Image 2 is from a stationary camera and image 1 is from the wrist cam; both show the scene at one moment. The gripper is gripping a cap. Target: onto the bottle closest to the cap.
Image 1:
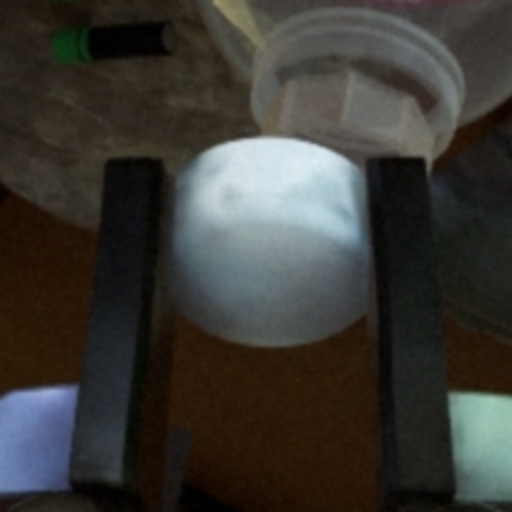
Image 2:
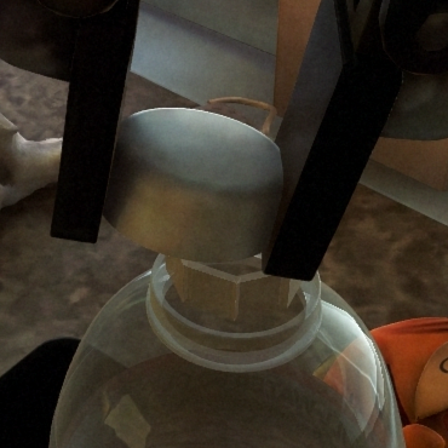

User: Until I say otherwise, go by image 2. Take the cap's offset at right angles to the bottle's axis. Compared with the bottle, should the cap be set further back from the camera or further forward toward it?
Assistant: Further back
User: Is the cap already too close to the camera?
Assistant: Yes
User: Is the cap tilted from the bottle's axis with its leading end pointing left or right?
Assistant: Left
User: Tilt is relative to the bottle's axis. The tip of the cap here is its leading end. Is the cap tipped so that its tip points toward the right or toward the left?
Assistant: Its tip points toward the left.
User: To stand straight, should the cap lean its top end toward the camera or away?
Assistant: toward
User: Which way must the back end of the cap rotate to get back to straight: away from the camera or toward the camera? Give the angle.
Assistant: Toward the camera, 9°
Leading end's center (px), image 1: (270, 213)
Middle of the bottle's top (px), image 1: (340, 173)
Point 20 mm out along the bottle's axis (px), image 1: (313, 320)
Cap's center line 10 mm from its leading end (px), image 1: (269, 279)
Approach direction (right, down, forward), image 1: [0.21, -0.72, 0.66]
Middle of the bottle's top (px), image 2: (237, 234)
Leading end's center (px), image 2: (186, 210)
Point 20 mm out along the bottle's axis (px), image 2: (244, 123)
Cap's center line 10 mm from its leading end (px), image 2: (200, 150)
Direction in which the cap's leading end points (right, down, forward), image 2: [-0.15, 0.85, 0.50]
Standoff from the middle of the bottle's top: 6 mm
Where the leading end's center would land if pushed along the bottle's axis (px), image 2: (186, 240)
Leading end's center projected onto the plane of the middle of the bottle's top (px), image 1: (279, 174)
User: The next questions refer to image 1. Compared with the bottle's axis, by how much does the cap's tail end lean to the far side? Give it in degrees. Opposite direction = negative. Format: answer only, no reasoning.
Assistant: -10
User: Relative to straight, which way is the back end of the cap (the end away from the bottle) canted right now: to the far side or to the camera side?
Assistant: Camera side
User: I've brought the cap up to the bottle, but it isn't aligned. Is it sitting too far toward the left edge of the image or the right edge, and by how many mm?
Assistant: The left edge, 7 mm
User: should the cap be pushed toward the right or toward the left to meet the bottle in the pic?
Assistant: toward the right
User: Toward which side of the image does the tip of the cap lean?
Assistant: Left
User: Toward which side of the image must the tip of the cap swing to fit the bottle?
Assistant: Right
